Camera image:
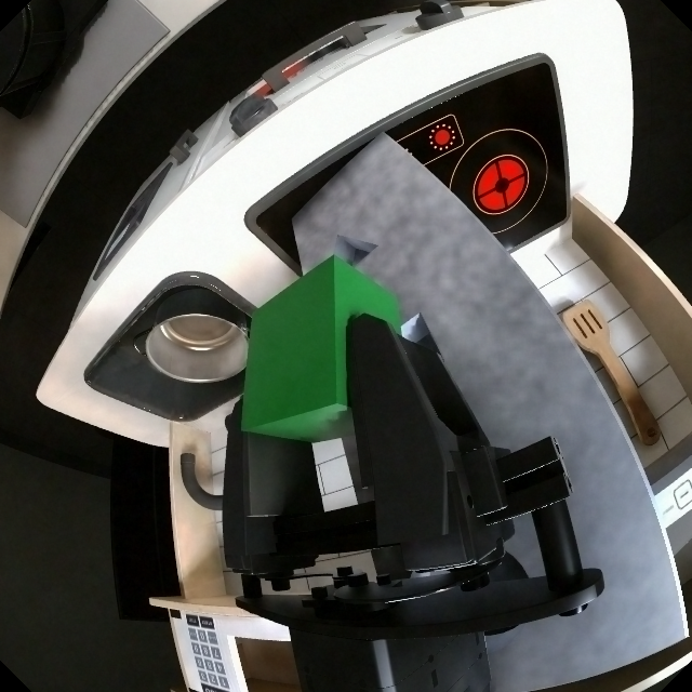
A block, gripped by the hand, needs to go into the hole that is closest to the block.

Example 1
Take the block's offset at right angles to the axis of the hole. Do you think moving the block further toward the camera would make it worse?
Yes
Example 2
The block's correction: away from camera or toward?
Away from the camera.
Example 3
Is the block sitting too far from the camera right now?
No
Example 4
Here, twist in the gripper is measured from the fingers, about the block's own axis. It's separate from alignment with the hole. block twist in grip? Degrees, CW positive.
+10°
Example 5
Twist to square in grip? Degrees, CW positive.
-10°
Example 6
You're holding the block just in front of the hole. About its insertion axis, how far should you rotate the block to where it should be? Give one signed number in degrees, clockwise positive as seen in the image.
-15°
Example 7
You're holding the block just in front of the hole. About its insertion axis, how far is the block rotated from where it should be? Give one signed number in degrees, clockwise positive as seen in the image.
+15°
